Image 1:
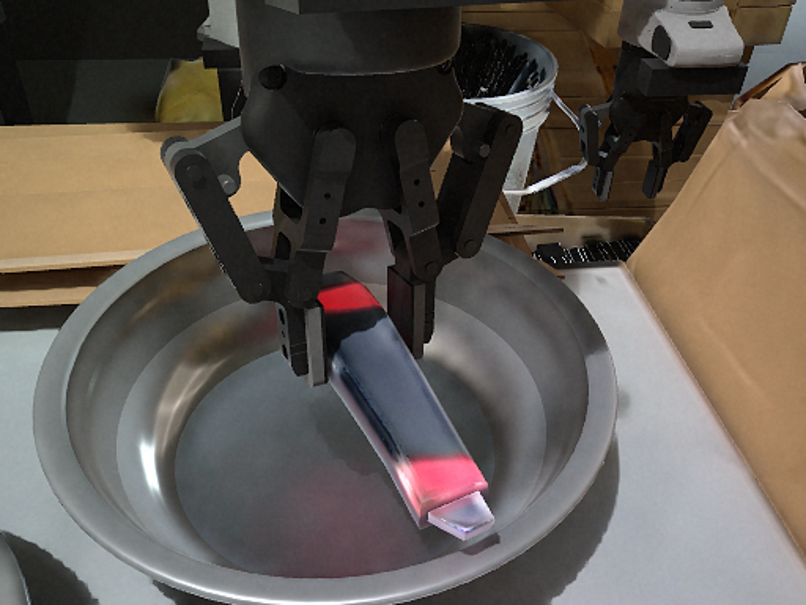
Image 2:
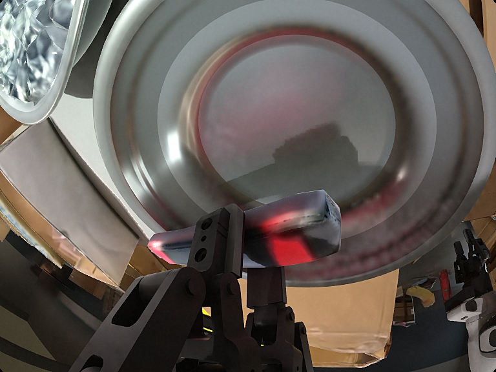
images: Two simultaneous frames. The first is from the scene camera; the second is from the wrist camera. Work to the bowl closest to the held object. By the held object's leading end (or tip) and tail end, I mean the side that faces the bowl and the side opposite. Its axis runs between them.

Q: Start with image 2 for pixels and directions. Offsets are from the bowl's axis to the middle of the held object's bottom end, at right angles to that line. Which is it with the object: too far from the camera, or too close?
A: Too far from the camera, 27.9 mm.

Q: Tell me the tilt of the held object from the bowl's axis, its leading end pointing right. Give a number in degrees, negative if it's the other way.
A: +1

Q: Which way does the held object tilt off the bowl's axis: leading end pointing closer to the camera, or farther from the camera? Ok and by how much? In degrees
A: 0 degrees

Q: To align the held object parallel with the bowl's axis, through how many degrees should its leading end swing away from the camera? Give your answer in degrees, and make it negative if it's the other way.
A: 0
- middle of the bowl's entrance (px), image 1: (333, 345)
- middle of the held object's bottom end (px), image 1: (378, 391)
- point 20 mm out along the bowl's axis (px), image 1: (332, 311)
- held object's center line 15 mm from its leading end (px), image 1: (379, 365)
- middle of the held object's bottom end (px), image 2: (231, 233)
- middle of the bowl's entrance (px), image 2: (294, 206)
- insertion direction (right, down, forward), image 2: [0.19, -0.68, 0.71]
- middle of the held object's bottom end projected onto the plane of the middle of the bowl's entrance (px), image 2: (234, 224)
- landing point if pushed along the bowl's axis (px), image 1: (378, 404)

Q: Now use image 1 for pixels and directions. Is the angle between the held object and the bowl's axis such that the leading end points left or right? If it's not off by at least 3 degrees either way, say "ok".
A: ok

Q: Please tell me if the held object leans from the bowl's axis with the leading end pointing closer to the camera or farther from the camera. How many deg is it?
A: farther, 1 degree

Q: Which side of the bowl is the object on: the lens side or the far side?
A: the lens side

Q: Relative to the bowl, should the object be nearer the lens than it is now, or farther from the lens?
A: Farther
